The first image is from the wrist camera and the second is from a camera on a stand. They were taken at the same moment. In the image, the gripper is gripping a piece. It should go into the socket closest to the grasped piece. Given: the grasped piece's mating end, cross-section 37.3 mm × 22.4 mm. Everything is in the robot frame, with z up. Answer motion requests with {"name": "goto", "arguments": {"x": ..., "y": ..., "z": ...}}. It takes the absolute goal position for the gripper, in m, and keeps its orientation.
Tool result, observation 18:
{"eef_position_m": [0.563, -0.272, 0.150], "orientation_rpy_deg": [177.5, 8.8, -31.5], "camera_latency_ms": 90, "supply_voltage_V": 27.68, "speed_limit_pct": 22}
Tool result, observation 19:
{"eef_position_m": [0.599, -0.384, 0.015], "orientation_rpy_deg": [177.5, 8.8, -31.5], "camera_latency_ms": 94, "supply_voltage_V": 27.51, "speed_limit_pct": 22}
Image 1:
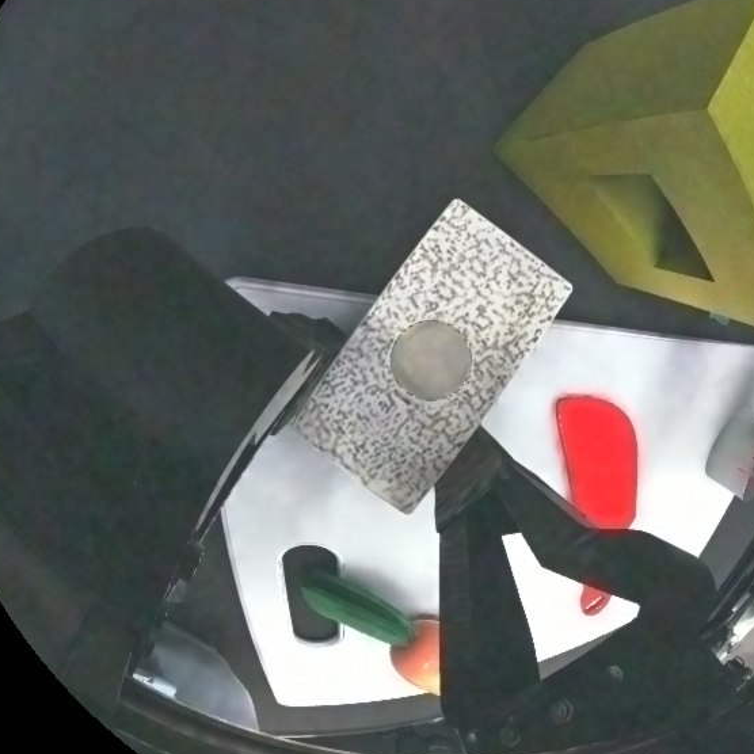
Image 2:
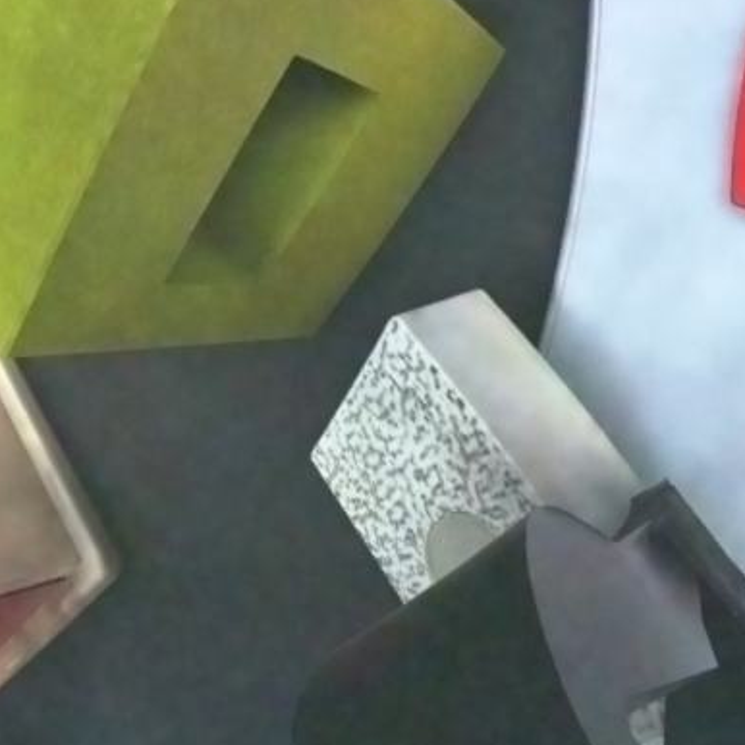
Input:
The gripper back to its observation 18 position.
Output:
{"name": "goto", "arguments": {"x": 0.563, "y": -0.272, "z": 0.150}}
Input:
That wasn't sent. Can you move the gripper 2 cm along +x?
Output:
{"name": "goto", "arguments": {"x": 0.619, "y": -0.384, "z": 0.015}}
